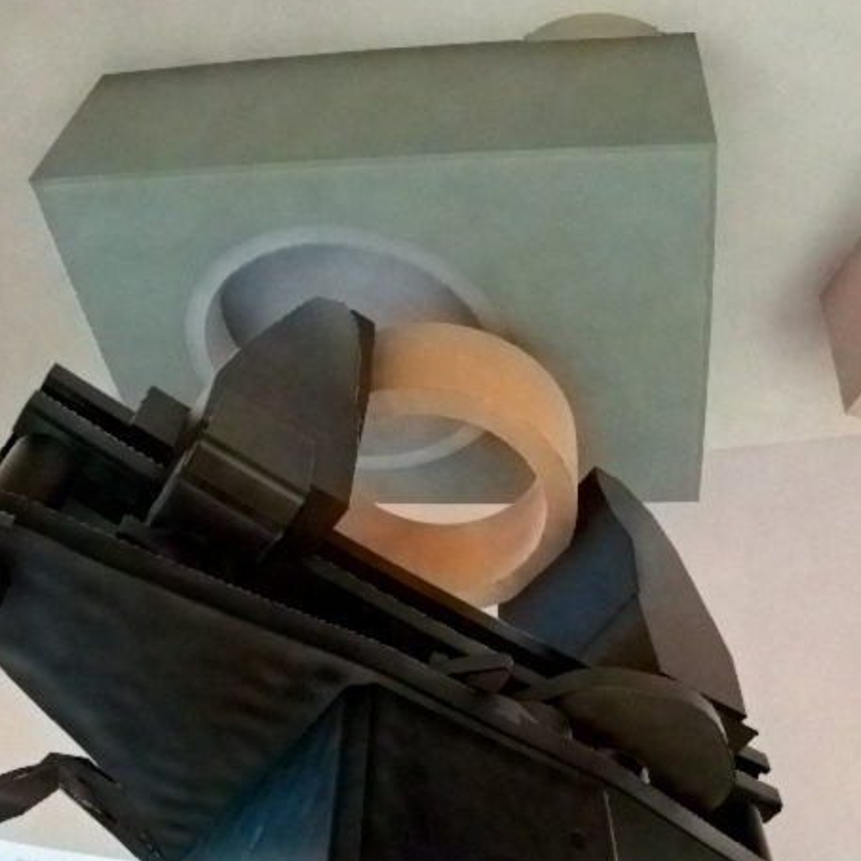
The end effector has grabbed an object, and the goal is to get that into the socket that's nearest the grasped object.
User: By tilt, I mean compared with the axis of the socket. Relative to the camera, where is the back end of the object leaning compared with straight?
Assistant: Toward the camera
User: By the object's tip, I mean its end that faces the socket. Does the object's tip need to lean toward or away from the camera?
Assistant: It needs to lean toward the camera.
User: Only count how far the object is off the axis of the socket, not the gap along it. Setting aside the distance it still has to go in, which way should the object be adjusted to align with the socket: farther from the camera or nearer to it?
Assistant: Nearer
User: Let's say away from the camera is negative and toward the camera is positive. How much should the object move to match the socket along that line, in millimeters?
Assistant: +1.3 mm
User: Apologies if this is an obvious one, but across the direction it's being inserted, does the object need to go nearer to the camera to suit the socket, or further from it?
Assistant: nearer
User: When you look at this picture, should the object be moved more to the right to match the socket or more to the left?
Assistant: left
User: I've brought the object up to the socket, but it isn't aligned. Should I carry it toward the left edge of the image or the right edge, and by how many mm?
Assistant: The left edge, 15.6 mm
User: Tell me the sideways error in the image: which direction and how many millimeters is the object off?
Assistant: Right, 15.6 mm
